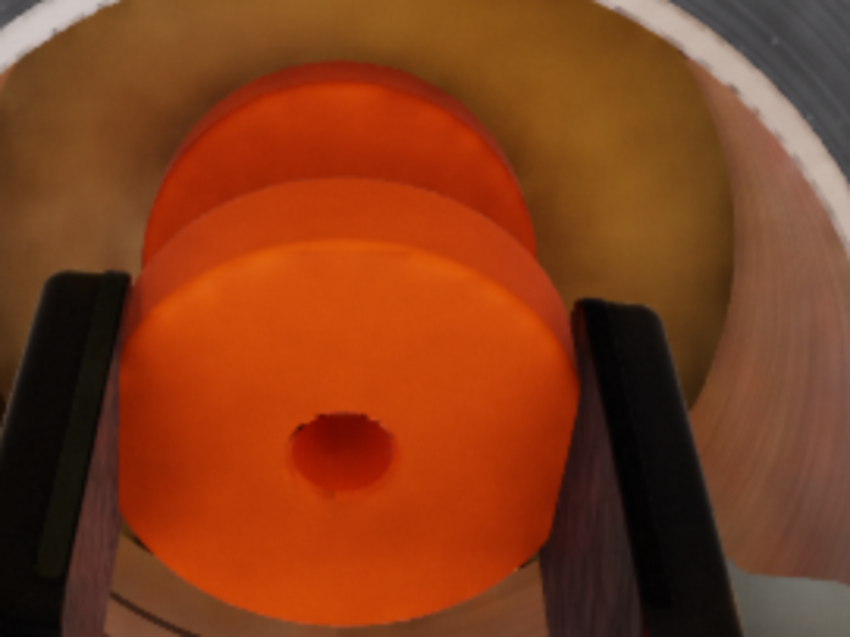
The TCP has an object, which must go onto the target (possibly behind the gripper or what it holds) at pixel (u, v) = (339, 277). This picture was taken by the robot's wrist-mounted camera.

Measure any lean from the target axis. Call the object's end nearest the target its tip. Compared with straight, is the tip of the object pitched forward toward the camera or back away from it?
The tip is pitched forward toward the camera.

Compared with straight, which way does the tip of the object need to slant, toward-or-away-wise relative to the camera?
Away from the camera

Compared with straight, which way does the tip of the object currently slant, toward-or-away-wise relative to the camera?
Toward the camera
